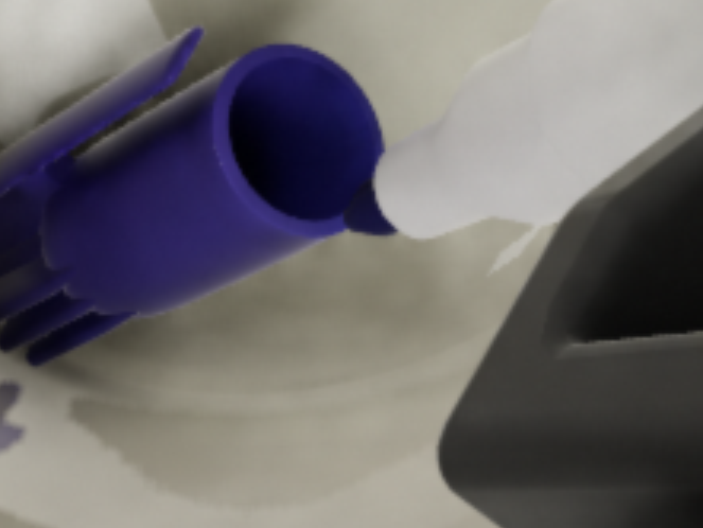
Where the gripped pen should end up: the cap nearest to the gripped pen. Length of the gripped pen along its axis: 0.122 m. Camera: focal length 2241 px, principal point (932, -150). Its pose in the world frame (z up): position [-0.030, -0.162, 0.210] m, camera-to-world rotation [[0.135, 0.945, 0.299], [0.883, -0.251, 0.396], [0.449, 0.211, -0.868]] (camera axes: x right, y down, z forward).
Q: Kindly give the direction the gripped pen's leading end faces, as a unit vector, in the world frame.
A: [0.42, -0.55, -0.72]
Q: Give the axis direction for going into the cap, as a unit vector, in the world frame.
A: [0.43, -0.54, -0.72]
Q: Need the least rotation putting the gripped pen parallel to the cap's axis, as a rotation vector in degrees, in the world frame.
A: [1, 0, 0]
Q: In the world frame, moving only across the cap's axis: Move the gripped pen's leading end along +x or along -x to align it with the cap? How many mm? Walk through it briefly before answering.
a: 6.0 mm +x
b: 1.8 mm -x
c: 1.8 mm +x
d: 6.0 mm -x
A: Move down in the image ≈ -7.2 mm, along [0.90, 0.17, 0.40]
Move farther from the camera ≈ 5.3 mm, along [0.09, 0.82, -0.56]
x: -7.2 × 0.9 + 5.3 × 0.09 = -6.0 mm
Answer: d
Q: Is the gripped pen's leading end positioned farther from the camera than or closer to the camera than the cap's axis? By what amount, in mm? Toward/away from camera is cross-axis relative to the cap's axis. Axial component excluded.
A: closer, 5.3 mm
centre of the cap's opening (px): (303, 138)
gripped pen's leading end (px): (350, 221)
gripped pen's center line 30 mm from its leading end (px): (630, 87)
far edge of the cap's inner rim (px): (363, 109)
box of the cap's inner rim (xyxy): [229, 56, 373, 221]
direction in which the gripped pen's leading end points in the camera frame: [-0.76, 0.38, 0.53]
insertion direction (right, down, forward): [-0.75, 0.39, 0.54]
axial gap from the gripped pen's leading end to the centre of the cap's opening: 6.7 mm
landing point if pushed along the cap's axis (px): (296, 248)
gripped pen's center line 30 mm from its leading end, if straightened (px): (626, 86)
